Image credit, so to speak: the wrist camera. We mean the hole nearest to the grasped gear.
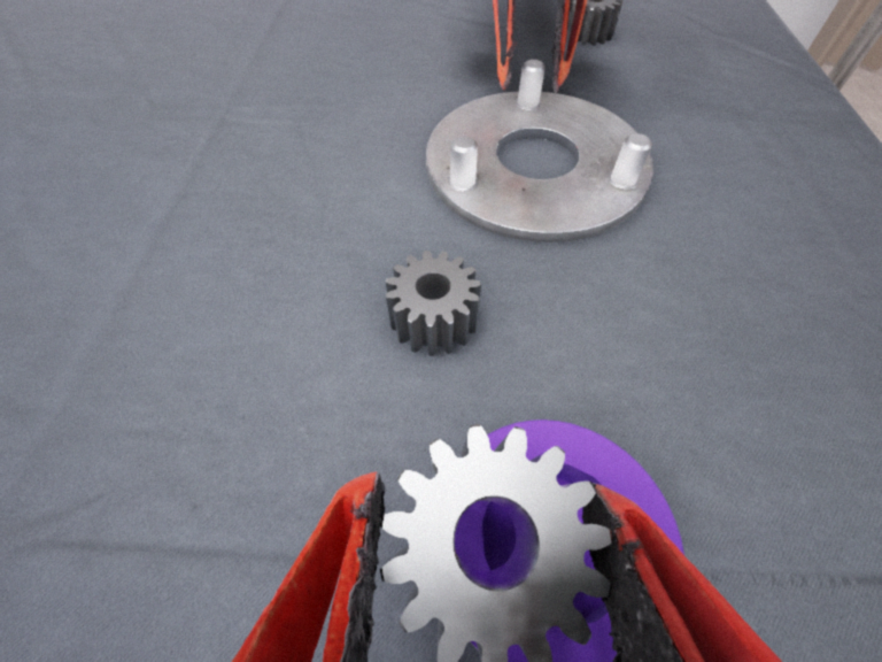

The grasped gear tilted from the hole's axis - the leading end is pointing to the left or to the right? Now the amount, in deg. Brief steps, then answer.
Leading end at [483, 534]
20 mm back along its center line: [492, 539]
If it were straight, that would be at [490, 518]
The difference has a component of 0.9 px to the right
At about 5.17 px/mm, that's 0.9 / 5.17 = 0.2 mm
Its rear end leans asin(0.2 / 20) = 1° that way, so its leading end points to the left
Final answer: Left, 1°
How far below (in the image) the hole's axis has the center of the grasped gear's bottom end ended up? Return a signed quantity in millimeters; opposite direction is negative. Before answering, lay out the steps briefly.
Leading end at [483, 534], hole at [557, 536]
Gap along the axis ≈ 26.3 mm
Pushed straight in, it lands at [476, 549]
Its miss has a component of 12.6 px toward the bottom of the picture
Scale that way ≈ 3.87 px/mm
Offset = 12.6 / 3.87 = 3.3 mm
Final answer: +3.3
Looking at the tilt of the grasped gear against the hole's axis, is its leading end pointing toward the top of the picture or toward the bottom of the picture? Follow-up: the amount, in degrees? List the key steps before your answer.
Leading end at [483, 534]
20 mm back along its center line: [492, 539]
If it were straight, that would be at [490, 518]
The difference has a component of 21.0 px toward the bottom of the picture
At about 5.6 px/mm, that's 21.0 / 5.6 = 3.8 mm
Its rear end leans asin(3.8 / 20) = 11° that way, so its leading end points toward the top of the picture
Final answer: Up, 11°
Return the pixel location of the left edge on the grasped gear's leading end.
[392, 534]
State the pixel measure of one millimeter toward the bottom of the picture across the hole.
3.8
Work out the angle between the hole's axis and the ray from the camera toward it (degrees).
15°
